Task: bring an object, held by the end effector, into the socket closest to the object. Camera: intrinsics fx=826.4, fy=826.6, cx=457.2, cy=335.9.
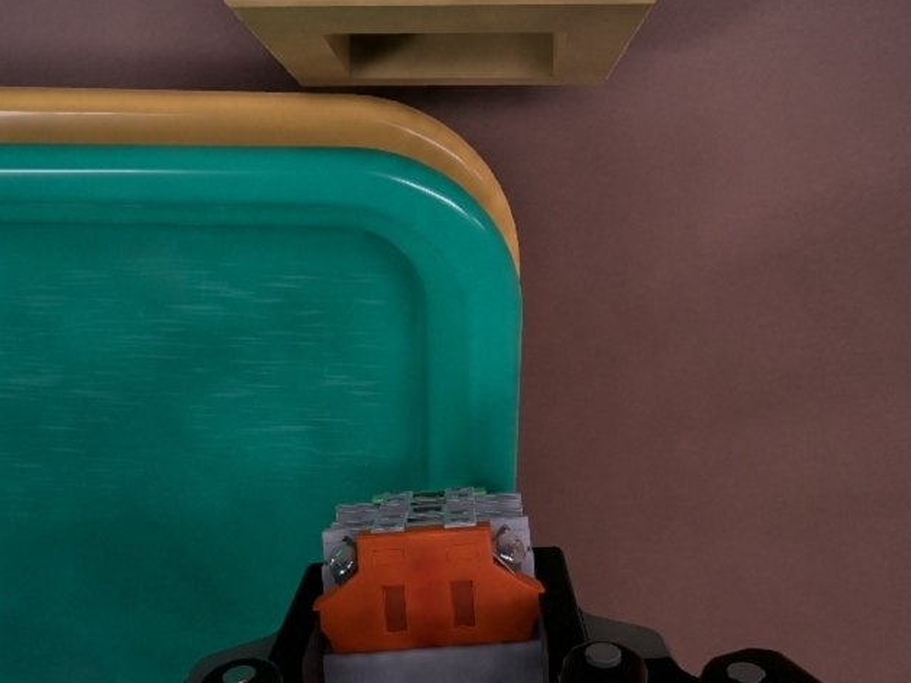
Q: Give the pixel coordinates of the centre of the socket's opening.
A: [448, 57]
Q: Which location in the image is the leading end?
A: [426, 505]
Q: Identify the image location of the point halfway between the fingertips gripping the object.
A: [438, 598]
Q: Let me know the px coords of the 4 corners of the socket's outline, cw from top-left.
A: [321, 33], [568, 32], [552, 77], [350, 78]
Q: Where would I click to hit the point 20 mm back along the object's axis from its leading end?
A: [434, 609]
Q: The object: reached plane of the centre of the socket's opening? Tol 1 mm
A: No
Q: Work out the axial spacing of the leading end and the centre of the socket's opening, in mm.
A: 82.3
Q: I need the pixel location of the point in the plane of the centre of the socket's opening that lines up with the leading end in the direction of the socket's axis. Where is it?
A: [426, 54]
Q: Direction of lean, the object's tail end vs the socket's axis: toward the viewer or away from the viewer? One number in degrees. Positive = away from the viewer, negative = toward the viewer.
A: -1
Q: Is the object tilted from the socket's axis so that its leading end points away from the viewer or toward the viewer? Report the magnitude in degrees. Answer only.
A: 1 degree away
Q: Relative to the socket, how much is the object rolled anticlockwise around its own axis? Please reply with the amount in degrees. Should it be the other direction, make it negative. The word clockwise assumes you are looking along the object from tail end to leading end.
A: -2
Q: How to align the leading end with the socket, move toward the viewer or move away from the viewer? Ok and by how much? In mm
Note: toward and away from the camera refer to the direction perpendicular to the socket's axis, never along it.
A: 1.8 mm away
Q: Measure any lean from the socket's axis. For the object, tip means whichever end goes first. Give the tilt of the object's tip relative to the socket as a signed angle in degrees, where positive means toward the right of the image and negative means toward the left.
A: -4°
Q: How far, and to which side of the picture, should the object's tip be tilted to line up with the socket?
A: 4° to the right
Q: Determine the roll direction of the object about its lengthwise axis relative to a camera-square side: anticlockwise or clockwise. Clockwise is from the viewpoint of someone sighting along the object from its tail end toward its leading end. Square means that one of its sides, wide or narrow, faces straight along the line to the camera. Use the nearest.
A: Anticlockwise
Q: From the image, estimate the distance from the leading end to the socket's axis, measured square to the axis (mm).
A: 4.4
